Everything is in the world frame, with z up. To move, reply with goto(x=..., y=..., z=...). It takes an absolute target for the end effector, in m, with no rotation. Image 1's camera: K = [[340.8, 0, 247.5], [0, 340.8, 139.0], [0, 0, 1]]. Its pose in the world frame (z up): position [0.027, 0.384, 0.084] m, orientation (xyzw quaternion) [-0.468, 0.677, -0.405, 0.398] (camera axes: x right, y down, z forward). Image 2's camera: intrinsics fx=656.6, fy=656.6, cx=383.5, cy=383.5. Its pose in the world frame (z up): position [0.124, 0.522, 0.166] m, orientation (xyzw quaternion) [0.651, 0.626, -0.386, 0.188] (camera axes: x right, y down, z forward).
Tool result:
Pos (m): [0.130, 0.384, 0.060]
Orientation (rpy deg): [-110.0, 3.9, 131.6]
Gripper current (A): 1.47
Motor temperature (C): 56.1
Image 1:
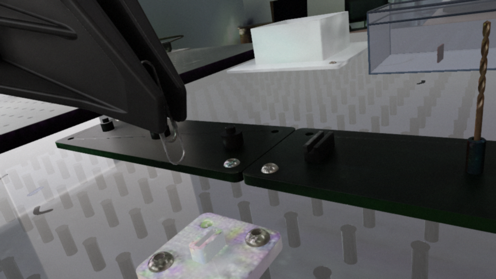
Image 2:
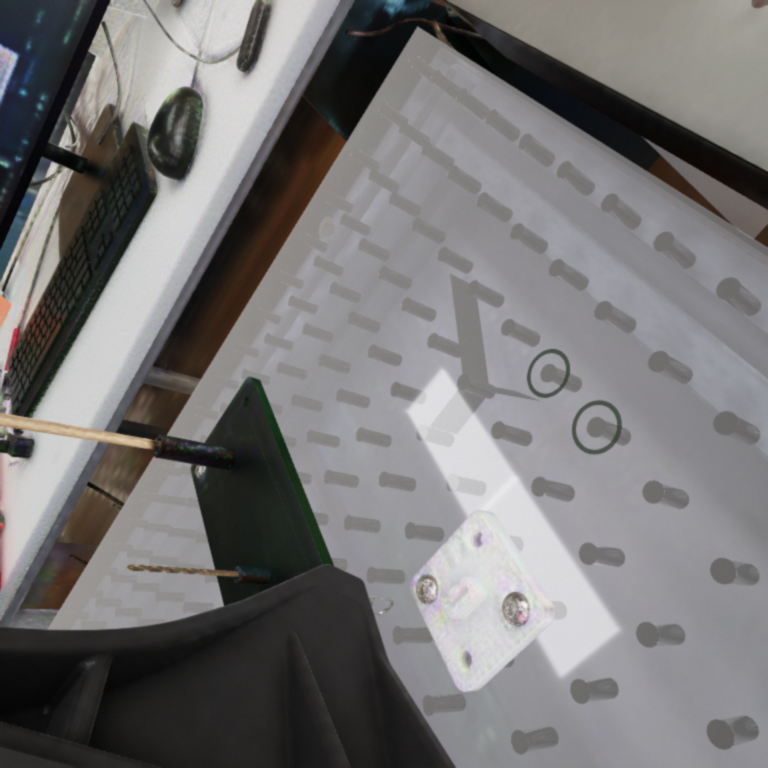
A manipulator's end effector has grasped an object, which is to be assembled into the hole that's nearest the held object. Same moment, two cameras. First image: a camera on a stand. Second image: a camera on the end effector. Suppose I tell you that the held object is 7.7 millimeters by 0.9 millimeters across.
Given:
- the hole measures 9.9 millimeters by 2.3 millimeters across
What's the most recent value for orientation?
[-110.0, 3.9, 131.6]
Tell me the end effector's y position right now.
0.384 m
